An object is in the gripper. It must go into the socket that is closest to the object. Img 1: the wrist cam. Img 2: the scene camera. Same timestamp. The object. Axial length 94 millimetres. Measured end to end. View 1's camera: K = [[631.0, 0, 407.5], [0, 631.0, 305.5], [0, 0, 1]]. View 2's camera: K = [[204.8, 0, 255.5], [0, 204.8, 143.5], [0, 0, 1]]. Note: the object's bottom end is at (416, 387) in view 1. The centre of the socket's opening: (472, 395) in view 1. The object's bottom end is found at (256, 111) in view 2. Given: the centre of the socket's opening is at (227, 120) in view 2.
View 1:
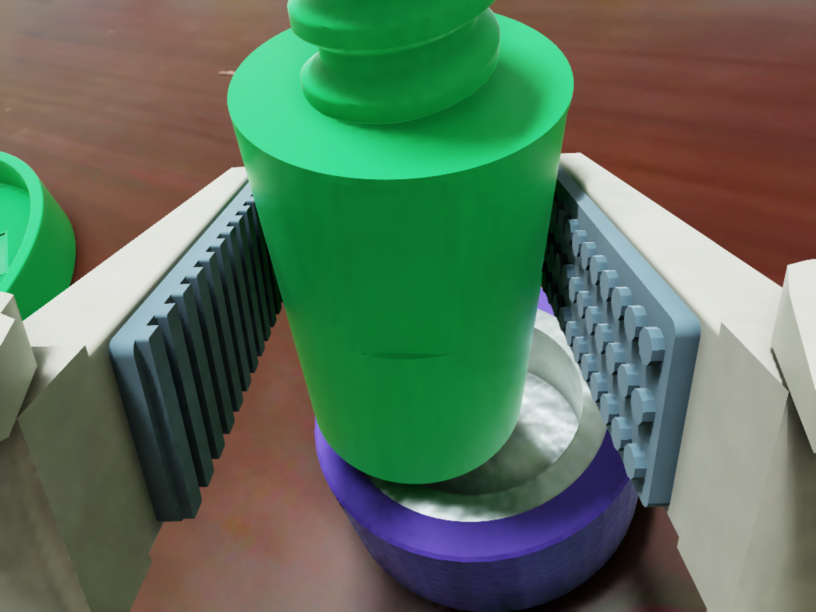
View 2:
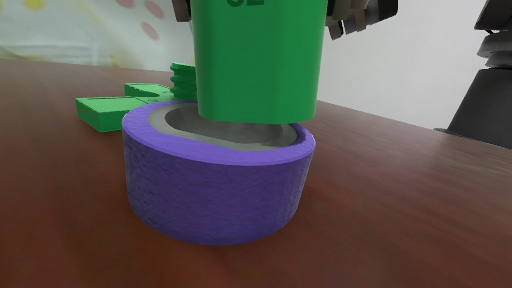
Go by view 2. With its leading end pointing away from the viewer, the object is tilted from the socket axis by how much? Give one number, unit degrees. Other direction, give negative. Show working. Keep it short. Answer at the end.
Leading end at (256, 111)
30 mm back along its center line: (258, 19)
If it were straight, that would be at (272, 19)
The difference has a component of 1.0 px away from the viewer
At about 0.61 px/mm, that's 1.0 / 0.61 = 1.6 mm
Its rear end leans asin(1.6 / 30) = 3° that way, so its leading end points toward the viewer
Answer: -3

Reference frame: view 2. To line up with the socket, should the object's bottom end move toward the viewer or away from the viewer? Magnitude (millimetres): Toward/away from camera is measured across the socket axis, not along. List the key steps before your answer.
View 2: leading end at (256, 111), socket at (227, 120)
View 1: leading end at (416, 387), socket at (472, 395)
Let g be the gap along the axis, d the offset away from view 2's camera, and s the offset to the right in view 2
s ≈ 10.6 mm
In view 2 it looks 4.9 mm out along the axis: 0.96 g + 0.28 d - 0.02 s = 4.9
In view 1 it looks 3.8 mm out along the axis: 0.58 g - 0.81 d - 0.04 s = 3.8
Solving: g = 5.7 mm, d = -1.2 mm
Answer: 1.2 mm away

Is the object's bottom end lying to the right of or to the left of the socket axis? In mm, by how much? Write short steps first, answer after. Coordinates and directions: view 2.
Leading end at (256, 111), socket at (227, 120)
Gap along the axis ≈ 5.7 mm
Pushed straight in, it lands at (254, 125)
Its miss has a component of 27.8 px to the right
Scale that way ≈ 2.61 px/mm
Offset = 27.8 / 2.61 = 10.7 mm
Answer: 10.7 mm right

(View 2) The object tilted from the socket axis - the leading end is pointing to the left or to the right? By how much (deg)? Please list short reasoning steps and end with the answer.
Leading end at (256, 111)
30 mm back along its center line: (258, 19)
If it were straight, that would be at (272, 19)
The difference has a component of 13.5 px to the left
At about 3.1 px/mm, that's 13.5 / 3.1 = 4.4 mm
Its rear end leans asin(4.4 / 30) = 8° that way, so its leading end points to the right
Answer: 8° right
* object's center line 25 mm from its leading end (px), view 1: (412, 304)
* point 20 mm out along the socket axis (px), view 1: (459, 332)
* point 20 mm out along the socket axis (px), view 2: (233, 65)
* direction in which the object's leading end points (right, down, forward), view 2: [-0.02, 0.94, 0.33]
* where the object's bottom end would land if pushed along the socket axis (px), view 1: (421, 403)

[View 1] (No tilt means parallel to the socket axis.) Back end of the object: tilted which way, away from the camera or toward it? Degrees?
Toward the camera, 3°

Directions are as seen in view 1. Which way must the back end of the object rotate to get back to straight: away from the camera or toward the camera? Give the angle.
Away from the camera, 3°
